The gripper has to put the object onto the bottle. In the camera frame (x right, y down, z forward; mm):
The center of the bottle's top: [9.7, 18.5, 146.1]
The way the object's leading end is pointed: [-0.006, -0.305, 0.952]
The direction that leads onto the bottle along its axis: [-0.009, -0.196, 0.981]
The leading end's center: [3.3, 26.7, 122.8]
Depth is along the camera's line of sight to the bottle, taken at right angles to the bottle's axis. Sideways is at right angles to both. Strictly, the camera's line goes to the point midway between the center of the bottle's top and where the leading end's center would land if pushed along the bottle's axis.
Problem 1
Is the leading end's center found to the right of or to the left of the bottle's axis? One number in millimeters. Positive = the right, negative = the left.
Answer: -7
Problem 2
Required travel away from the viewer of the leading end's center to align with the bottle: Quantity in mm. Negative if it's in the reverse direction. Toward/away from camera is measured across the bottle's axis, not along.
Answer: -2
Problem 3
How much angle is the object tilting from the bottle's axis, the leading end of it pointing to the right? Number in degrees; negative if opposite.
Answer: +1
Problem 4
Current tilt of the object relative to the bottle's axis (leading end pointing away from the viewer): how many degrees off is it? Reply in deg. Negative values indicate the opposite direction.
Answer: -6
